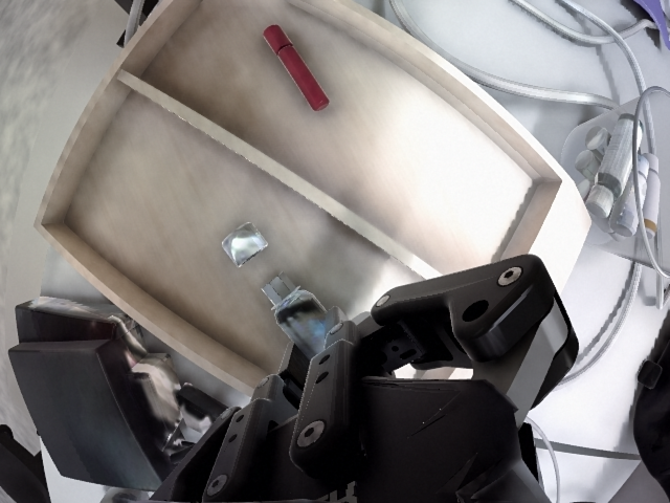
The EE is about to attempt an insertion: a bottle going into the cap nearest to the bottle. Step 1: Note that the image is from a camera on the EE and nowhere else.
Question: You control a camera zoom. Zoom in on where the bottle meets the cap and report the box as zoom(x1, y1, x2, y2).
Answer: zoom(210, 200, 370, 360)
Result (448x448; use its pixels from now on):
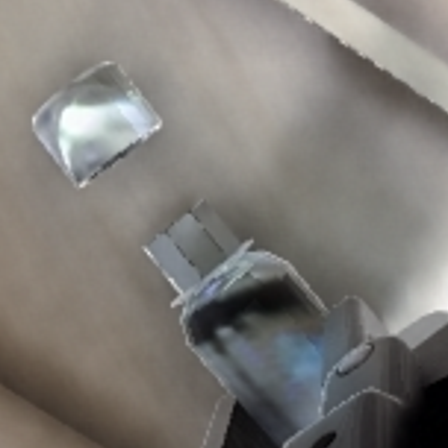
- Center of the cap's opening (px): [120, 155]
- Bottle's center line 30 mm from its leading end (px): [288, 361]
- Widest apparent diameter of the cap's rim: 92 px
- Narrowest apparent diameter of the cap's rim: 6 px
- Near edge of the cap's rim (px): [118, 152]
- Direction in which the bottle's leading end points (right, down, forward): [-0.62, -0.78, -0.06]
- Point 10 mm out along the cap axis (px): [158, 203]
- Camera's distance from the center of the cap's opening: 14.5 cm
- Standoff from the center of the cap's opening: 14 mm
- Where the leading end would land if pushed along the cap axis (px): [120, 156]
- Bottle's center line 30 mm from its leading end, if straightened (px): [286, 361]

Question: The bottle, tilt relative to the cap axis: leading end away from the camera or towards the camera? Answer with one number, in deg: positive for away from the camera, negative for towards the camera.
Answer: +1

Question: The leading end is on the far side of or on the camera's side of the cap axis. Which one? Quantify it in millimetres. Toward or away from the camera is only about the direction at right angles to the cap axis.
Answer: Hard to tell from this view: somewhere between 20 mm to the camera's side and 9 mm to the far side. I'd look again from closer, or from another side.
